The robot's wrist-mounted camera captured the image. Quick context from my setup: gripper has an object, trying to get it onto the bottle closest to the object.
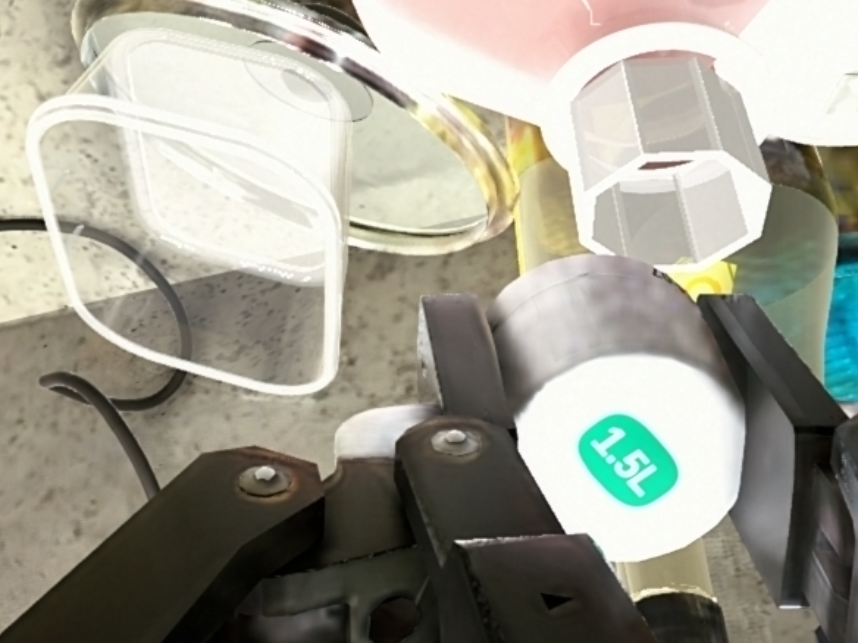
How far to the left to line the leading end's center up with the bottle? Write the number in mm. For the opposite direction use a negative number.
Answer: -14.1
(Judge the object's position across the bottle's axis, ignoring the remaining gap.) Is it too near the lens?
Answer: No
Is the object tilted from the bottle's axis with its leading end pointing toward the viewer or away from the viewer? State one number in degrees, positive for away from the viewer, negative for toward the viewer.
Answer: 23
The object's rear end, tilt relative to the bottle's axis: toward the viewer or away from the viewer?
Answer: Toward
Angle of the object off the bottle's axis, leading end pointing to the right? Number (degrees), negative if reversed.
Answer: -8
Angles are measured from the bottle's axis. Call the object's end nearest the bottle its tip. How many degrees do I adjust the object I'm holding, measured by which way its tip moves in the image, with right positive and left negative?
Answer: 8°
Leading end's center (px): (589, 359)
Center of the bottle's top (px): (673, 215)
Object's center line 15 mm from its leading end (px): (614, 424)
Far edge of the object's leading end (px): (617, 456)
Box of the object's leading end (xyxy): [470, 252, 709, 459]
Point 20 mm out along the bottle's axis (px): (702, 339)
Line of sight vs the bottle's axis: 50°
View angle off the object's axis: 33°
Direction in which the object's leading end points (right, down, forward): [0.00, -0.32, 0.95]
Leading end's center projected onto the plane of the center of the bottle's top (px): (577, 277)
